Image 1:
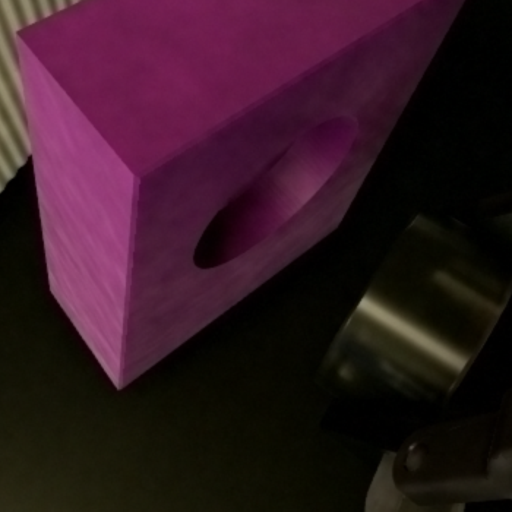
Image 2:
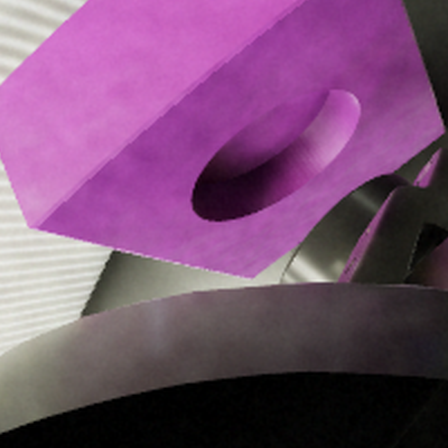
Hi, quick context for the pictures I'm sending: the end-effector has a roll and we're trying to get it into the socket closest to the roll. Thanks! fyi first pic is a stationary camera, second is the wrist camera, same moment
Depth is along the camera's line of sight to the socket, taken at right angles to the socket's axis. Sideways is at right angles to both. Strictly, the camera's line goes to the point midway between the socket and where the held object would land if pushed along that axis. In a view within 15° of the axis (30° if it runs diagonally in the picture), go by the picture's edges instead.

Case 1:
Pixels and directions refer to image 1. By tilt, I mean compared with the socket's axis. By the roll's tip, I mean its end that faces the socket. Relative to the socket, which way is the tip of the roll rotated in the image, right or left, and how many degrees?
Left, 14.4 degrees
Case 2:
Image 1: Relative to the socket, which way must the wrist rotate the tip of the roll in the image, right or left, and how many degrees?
Right, 14.4 degrees
